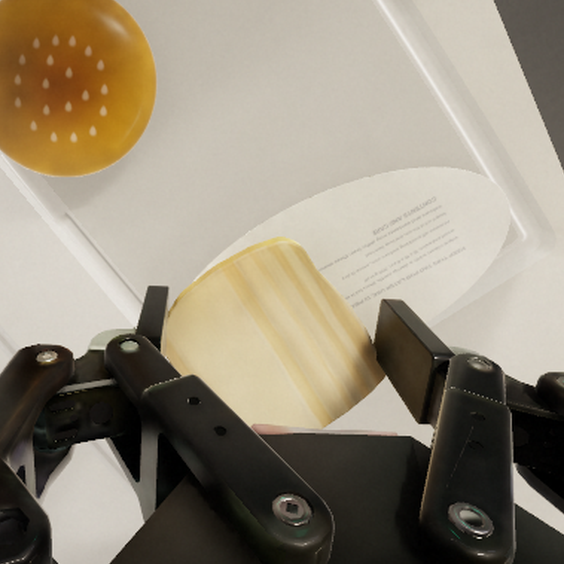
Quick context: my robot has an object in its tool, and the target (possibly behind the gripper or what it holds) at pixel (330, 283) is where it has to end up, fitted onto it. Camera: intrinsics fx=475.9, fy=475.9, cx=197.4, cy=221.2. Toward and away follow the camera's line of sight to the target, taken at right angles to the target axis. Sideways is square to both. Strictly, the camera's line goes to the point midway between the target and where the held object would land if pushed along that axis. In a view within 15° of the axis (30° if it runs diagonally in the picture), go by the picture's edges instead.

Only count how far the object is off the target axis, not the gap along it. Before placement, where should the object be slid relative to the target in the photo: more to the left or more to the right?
It should be slid more to the right.
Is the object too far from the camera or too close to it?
Too far from the camera, by 2.0 mm.
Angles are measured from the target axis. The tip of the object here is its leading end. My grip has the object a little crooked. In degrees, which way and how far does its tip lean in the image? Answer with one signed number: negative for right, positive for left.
5°
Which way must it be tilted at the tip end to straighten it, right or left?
right
